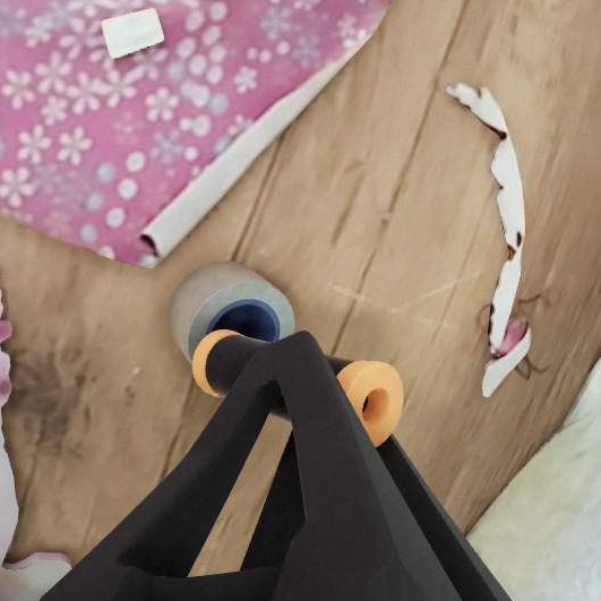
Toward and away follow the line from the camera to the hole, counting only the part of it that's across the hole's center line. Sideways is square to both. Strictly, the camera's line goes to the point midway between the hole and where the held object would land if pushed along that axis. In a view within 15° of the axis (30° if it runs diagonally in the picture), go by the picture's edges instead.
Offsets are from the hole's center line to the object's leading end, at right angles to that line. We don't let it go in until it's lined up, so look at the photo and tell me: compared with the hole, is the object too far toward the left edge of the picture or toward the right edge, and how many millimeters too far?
Toward the left edge, 9.8 mm
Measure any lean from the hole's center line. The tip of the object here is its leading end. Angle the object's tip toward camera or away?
toward
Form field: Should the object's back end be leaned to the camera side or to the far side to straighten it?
The back end should be leaned 3° to the far side.
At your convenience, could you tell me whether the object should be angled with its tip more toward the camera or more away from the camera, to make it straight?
Toward
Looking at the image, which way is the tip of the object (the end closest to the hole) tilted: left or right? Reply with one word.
left
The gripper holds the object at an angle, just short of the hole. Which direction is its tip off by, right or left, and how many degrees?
Left, 19 degrees
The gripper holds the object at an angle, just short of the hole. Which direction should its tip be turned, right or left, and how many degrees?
Right, 19 degrees
